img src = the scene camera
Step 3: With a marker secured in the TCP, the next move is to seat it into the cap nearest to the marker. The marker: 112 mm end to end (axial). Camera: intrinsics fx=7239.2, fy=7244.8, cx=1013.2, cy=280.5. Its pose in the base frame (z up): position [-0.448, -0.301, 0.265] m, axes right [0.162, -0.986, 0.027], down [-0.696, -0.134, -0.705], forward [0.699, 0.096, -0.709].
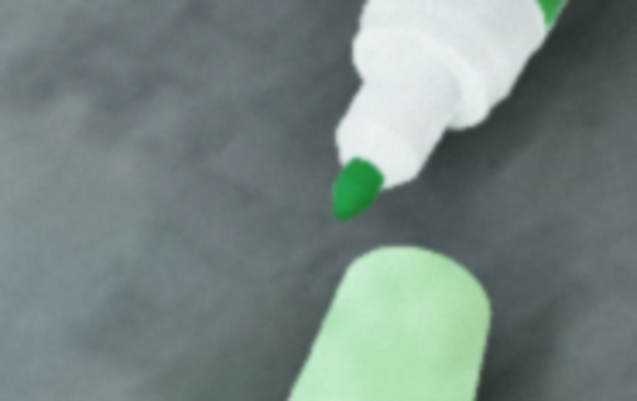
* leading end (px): (339, 216)
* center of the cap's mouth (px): (416, 300)
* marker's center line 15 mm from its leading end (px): (403, 107)
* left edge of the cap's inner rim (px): (349, 279)
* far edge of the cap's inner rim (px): (401, 345)
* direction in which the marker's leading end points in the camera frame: [-0.38, 0.74, -0.56]
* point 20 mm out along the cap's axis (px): (459, 163)
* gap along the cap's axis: 6.9 mm
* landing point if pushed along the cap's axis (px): (324, 264)
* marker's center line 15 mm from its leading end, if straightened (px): (373, 114)

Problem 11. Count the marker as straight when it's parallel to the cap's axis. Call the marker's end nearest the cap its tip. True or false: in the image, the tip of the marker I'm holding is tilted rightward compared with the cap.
False

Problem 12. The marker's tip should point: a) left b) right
b

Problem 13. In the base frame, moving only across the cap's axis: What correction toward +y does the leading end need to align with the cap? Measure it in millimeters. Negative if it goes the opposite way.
-9.3

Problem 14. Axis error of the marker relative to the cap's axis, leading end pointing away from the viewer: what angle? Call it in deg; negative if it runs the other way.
11.0

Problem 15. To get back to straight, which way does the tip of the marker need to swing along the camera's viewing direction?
Toward the camera

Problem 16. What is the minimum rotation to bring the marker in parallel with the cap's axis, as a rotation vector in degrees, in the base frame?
[0, 8, 13]

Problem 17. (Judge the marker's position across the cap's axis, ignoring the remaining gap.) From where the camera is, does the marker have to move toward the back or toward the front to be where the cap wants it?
back

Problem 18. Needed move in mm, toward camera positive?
-1.0 mm

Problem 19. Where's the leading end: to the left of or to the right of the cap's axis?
left

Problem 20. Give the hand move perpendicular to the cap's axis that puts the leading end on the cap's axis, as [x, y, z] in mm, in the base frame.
[0.0, -9.3, -3.4]
